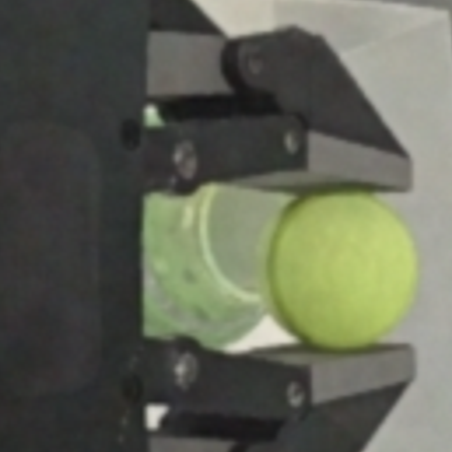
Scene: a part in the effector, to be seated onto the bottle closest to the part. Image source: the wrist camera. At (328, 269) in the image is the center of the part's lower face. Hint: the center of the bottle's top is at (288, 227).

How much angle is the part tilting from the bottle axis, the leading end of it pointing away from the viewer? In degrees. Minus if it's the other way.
23.5
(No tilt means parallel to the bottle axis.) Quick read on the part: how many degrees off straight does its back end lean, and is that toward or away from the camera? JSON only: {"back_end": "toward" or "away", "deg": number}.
{"back_end": "toward", "deg": 23.5}
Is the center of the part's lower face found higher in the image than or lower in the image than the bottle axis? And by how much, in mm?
lower, 9 mm
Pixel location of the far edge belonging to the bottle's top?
(336, 224)
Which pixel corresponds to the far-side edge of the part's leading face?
(399, 262)
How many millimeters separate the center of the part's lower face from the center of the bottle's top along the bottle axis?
9 mm
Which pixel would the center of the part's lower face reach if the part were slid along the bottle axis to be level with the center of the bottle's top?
(302, 270)
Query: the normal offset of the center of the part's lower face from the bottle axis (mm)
9 mm
